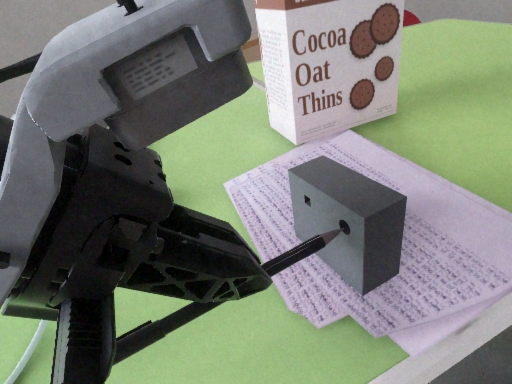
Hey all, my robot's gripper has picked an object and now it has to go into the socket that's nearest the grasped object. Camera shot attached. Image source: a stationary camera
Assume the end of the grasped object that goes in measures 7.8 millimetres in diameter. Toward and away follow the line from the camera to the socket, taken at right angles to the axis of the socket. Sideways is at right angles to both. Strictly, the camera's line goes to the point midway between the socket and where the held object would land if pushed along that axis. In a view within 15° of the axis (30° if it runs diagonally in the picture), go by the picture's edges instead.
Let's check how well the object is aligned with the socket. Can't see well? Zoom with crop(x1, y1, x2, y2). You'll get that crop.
crop(280, 180, 380, 280)
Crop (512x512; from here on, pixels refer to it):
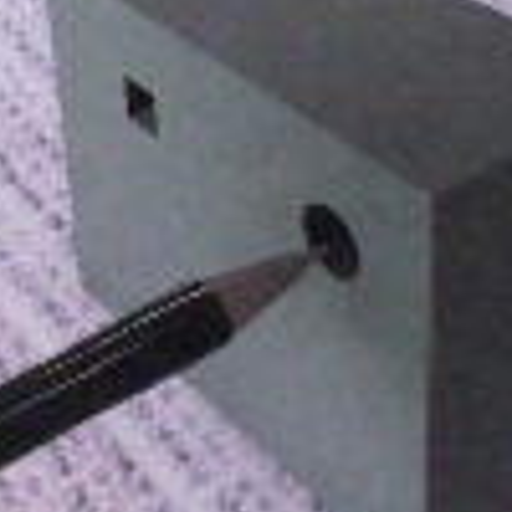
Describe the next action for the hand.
Tilt the object's tail end 3 degrees to the near side, pivoting on its leading end. Then guide it straight in.
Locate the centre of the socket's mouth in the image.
x=331, y=241
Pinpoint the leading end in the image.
x=326, y=248
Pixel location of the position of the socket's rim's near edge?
x=351, y=231
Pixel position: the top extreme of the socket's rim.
x=309, y=204
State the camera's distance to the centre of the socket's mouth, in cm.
19.1 cm
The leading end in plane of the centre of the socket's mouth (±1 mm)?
Yes
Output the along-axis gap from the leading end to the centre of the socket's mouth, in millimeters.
0.7 mm
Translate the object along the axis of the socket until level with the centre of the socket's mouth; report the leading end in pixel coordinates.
x=332, y=245
